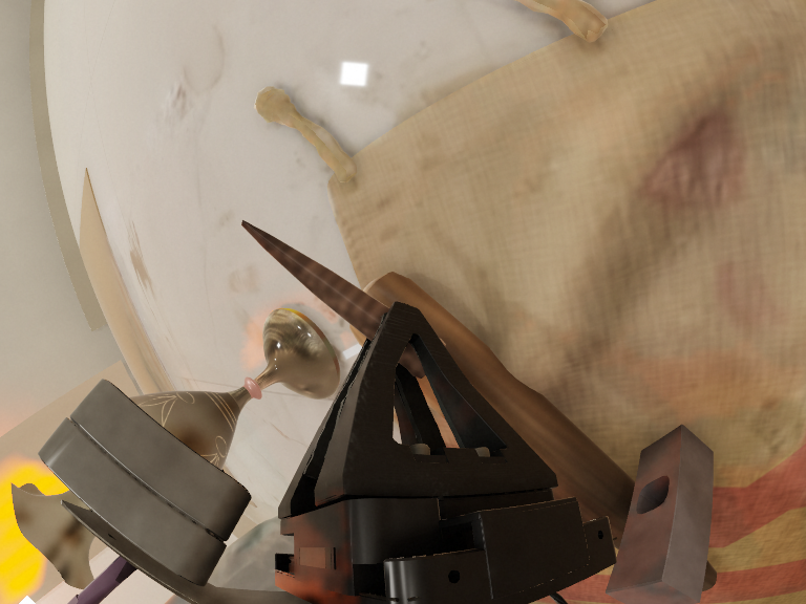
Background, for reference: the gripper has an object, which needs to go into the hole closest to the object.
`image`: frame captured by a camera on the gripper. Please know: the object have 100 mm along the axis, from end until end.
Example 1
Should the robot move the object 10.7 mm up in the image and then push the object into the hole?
No. Swing the object's tail end 2° up in the image and 15° away from the camera, pivoting on its leading end. Then make that move, and push it straight in.
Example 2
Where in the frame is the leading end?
x=432, y=361
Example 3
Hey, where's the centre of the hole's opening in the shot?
x=652, y=494
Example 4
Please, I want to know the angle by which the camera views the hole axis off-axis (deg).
54°
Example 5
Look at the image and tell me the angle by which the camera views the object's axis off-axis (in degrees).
79°
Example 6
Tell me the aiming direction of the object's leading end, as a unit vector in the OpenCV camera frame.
[0.81, 0.58, 0.02]
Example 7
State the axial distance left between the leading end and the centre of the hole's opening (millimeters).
118.8 mm
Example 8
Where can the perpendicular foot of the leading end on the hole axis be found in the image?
x=449, y=340
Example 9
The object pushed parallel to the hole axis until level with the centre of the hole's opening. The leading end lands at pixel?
x=638, y=514
